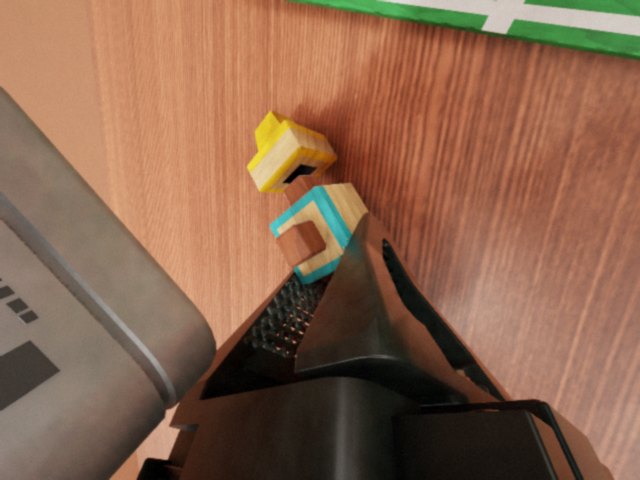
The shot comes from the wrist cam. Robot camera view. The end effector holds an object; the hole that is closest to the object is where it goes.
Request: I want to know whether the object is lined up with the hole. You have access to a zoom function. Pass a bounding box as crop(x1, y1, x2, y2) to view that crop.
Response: crop(230, 140, 380, 290)
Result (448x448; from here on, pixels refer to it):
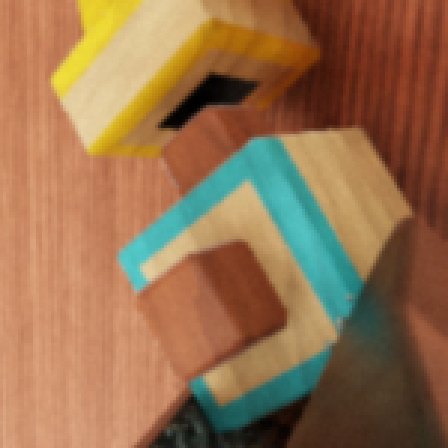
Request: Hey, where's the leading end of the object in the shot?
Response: [204, 125]
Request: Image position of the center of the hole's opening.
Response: [210, 105]
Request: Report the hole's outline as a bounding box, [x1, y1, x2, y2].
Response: [155, 72, 263, 133]
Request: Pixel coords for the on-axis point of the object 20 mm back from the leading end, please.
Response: [269, 236]
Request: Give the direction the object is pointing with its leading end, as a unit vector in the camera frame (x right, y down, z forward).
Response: [-0.50, -0.86, 0.07]
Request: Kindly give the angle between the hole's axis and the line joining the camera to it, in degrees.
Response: 65
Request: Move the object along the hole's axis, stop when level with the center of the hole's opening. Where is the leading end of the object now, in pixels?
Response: [187, 94]
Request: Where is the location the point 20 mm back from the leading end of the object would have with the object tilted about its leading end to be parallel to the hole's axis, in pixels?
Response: [265, 235]
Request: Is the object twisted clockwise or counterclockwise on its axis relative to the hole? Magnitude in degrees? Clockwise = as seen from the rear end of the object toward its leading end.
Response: 2° counterclockwise
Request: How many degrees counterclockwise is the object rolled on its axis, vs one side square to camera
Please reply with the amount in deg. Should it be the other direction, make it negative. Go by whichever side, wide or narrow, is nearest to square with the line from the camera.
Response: 33
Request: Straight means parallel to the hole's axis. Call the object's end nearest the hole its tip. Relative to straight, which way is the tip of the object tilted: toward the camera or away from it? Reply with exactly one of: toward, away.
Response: toward
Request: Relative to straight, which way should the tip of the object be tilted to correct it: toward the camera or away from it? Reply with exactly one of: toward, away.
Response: away
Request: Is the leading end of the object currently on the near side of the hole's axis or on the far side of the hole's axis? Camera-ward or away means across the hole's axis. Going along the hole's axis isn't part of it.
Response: near side
